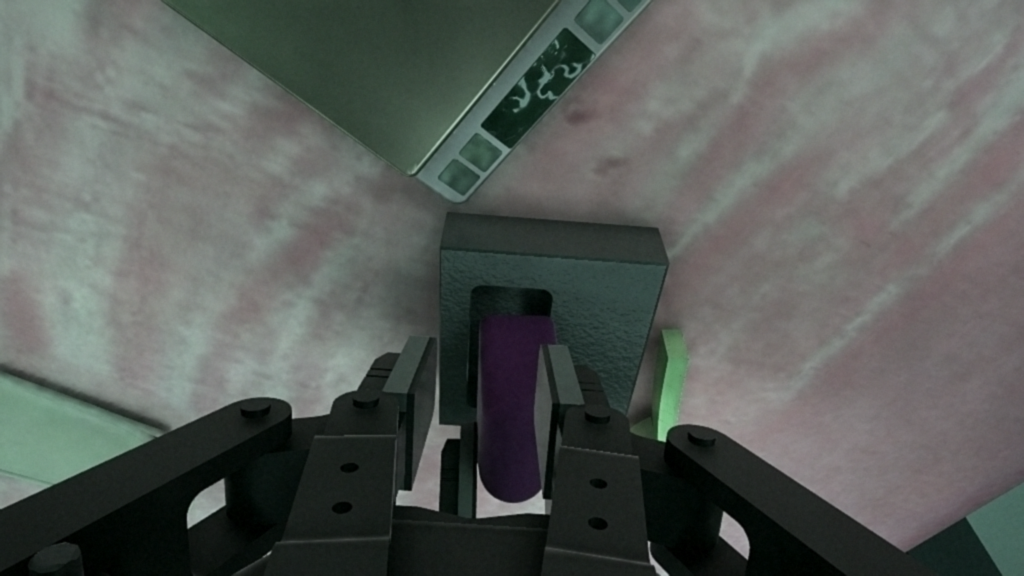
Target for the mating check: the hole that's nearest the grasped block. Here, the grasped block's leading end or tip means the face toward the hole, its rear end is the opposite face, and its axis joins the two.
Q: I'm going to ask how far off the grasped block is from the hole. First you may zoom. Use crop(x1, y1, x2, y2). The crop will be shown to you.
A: crop(330, 170, 670, 510)
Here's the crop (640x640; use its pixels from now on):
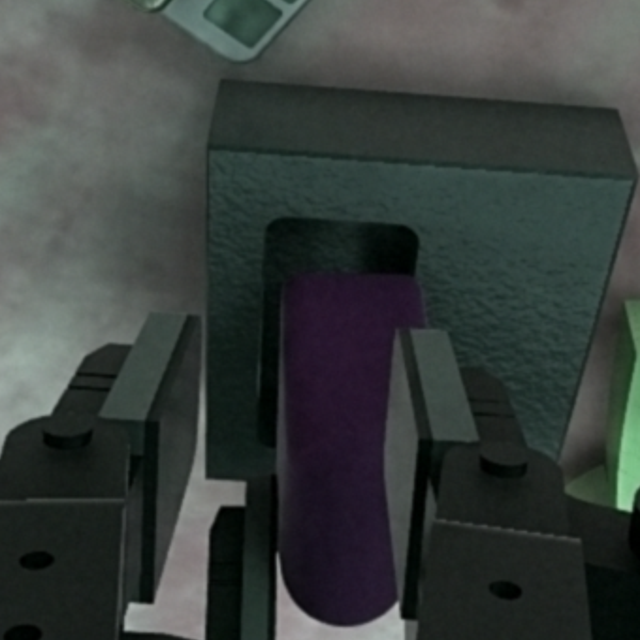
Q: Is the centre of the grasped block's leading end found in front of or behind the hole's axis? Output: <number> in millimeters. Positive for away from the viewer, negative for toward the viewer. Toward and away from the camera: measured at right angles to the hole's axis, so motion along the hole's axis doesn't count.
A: 5
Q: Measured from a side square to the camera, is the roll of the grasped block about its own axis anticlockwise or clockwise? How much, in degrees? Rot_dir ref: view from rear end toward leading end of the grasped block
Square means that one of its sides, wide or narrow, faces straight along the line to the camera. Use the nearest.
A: 6° clockwise
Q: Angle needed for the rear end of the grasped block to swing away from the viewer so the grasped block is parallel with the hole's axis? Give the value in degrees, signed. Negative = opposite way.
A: 1
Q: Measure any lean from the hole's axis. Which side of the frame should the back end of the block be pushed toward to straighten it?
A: Left
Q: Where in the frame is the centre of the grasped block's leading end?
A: (344, 389)
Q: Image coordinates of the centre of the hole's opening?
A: (331, 345)
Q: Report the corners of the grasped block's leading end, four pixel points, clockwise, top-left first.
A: (282, 270), (424, 272), (396, 490), (275, 490)
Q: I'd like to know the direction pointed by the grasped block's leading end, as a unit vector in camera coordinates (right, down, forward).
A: [-0.04, -0.60, 0.80]
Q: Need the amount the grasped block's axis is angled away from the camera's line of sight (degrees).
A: 45
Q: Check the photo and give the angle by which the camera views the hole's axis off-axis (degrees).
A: 43
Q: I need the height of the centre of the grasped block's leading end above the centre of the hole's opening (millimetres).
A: 8
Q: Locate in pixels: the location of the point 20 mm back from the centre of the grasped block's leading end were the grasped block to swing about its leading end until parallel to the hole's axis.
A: (342, 463)
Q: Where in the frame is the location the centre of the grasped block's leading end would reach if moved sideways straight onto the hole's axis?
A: (330, 372)
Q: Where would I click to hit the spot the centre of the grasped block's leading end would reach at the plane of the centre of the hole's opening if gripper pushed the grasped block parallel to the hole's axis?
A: (345, 362)
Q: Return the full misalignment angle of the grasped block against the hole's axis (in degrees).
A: 4
